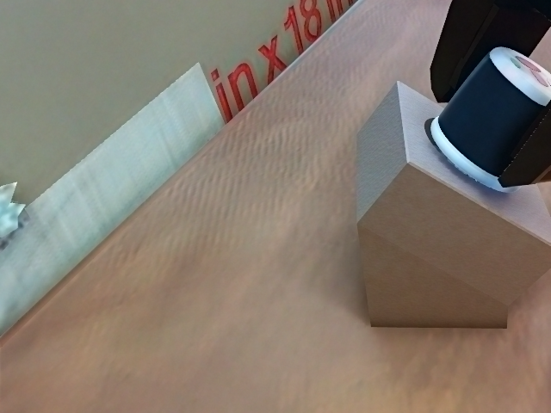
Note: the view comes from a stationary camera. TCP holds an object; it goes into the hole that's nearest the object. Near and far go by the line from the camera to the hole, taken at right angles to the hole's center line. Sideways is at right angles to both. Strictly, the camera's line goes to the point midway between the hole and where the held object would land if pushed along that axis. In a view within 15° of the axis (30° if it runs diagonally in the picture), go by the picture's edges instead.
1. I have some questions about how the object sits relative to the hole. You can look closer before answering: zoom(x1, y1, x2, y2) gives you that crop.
zoom(311, 0, 551, 240)
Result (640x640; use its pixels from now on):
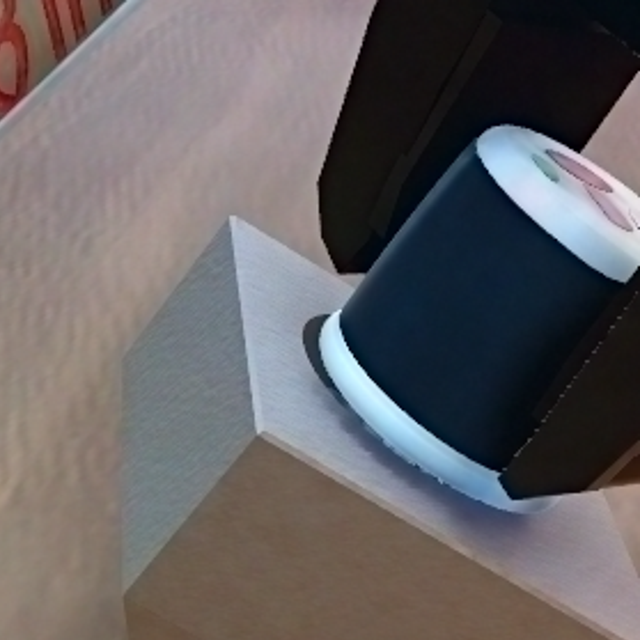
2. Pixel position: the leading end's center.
(430, 417)
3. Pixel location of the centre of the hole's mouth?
(421, 407)
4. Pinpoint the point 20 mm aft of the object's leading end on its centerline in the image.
(553, 282)
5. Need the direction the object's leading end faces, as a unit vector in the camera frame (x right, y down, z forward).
[-0.50, 0.69, 0.52]
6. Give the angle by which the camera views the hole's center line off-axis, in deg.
72
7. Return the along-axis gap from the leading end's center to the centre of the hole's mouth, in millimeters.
3
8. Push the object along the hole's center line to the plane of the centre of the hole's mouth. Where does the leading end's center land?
(415, 434)
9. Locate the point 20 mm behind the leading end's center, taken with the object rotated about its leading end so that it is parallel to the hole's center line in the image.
(552, 282)
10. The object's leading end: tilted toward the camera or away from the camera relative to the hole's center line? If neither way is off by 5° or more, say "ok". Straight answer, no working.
ok
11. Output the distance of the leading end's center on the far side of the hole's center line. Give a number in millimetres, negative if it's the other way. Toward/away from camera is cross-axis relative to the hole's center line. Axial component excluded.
-9
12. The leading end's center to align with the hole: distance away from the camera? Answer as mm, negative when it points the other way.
9
